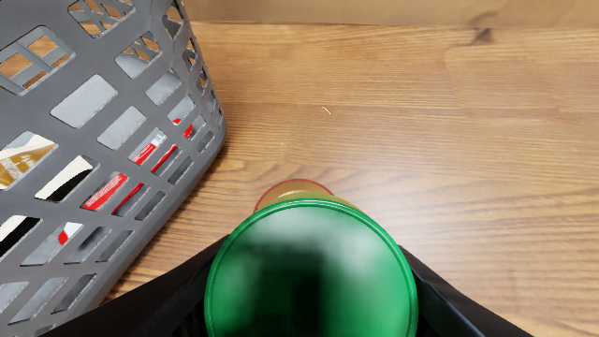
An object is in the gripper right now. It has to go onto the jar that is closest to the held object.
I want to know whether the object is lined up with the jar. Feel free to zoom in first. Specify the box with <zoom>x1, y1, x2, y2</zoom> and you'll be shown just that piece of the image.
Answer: <zoom>190, 57, 470, 337</zoom>
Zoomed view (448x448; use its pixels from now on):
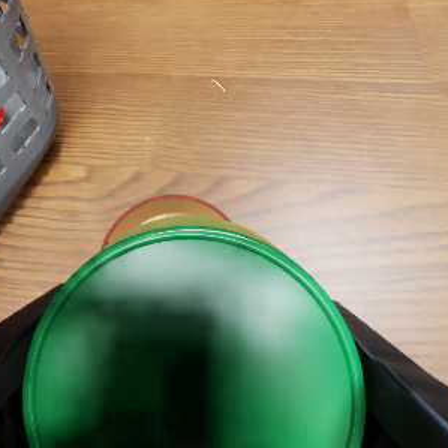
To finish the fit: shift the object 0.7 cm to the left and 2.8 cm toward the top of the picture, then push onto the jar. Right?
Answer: Not yet. Swing the object's rear end 23° toward the top of the picture, pivoting on its lower end. Then make that move, and slide it straight on.
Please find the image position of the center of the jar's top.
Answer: (172, 265)
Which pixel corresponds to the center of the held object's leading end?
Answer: (190, 349)
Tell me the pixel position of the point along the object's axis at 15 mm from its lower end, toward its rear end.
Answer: (190, 383)
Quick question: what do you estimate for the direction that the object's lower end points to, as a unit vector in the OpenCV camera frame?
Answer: [0.04, 0.03, 1.00]
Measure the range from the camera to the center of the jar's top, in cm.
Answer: 13.6 cm
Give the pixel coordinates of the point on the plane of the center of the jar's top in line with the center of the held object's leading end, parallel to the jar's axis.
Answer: (192, 344)
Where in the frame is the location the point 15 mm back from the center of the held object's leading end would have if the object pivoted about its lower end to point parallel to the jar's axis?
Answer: (188, 352)
